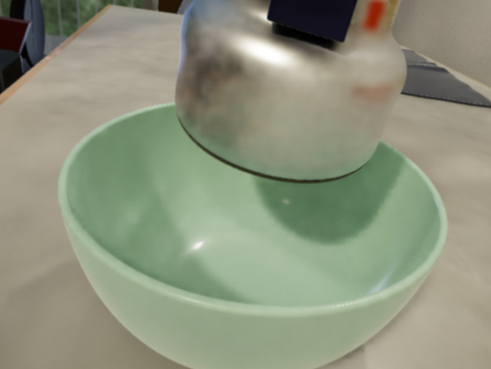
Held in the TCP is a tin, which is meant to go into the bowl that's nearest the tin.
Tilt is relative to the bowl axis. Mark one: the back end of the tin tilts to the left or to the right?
right
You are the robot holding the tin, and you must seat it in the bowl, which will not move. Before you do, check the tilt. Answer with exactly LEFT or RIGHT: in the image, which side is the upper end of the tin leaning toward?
RIGHT
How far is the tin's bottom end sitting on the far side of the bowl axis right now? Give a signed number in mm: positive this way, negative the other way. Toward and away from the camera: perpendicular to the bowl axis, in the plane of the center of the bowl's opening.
+1.7
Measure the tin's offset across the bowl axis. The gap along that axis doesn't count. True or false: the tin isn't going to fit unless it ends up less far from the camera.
True
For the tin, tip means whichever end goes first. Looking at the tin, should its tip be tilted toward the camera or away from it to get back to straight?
toward
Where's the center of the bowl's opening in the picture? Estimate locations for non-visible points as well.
[269, 163]
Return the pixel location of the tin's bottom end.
[278, 121]
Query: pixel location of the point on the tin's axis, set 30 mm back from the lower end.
[296, 53]
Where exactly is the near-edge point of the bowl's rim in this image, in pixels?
[245, 302]
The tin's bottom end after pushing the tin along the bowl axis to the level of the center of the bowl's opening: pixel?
[271, 161]
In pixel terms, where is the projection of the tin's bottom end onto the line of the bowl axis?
[275, 122]
